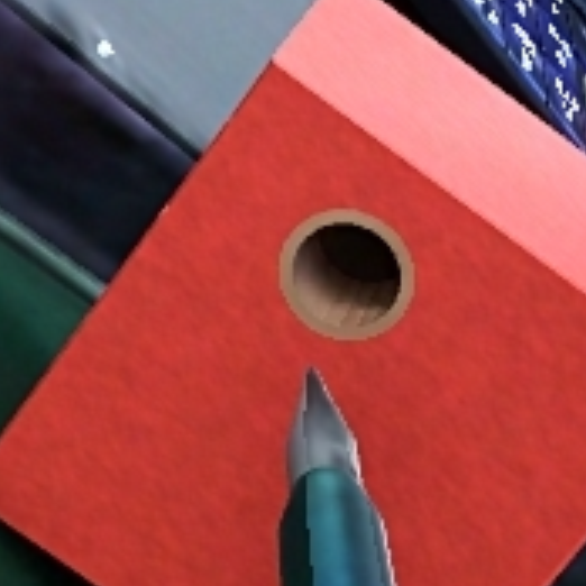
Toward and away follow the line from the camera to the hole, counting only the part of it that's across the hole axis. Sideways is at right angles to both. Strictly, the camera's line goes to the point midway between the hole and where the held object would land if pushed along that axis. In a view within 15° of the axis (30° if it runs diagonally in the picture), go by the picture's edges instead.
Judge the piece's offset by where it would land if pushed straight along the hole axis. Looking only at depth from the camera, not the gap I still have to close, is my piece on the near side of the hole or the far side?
It's on the far side.
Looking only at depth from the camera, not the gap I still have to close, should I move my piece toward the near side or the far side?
Toward the near side.
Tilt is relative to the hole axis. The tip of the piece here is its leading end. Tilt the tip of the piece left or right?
Right
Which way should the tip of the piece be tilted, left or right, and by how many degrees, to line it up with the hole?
Right, 17 degrees
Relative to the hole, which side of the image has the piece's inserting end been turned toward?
Left
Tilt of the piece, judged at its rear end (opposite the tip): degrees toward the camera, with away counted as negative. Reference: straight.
-3°
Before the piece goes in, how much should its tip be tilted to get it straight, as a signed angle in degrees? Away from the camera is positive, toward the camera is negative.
+3°
